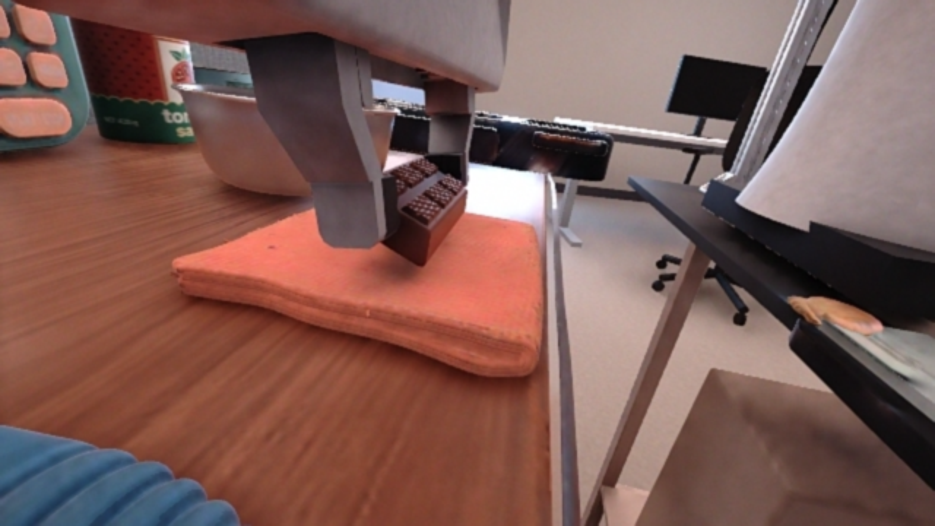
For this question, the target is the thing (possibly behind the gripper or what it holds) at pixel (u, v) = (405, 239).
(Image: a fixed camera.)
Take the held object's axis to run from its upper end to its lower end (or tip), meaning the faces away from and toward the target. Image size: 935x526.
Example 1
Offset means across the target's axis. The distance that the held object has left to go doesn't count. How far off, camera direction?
4 mm too far from the camera.
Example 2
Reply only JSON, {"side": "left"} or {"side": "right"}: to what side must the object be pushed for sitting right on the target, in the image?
{"side": "left"}
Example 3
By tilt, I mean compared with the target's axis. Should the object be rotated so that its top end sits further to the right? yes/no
no
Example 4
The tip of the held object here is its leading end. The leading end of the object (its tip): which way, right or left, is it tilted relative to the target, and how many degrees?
Left, 22°
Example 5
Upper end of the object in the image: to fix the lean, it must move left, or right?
left
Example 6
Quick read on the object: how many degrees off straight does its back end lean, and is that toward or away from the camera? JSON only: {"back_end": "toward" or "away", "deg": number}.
{"back_end": "toward", "deg": 8}
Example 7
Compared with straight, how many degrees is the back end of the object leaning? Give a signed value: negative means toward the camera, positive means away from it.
-8°
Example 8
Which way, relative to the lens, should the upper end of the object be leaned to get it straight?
Away from the lens
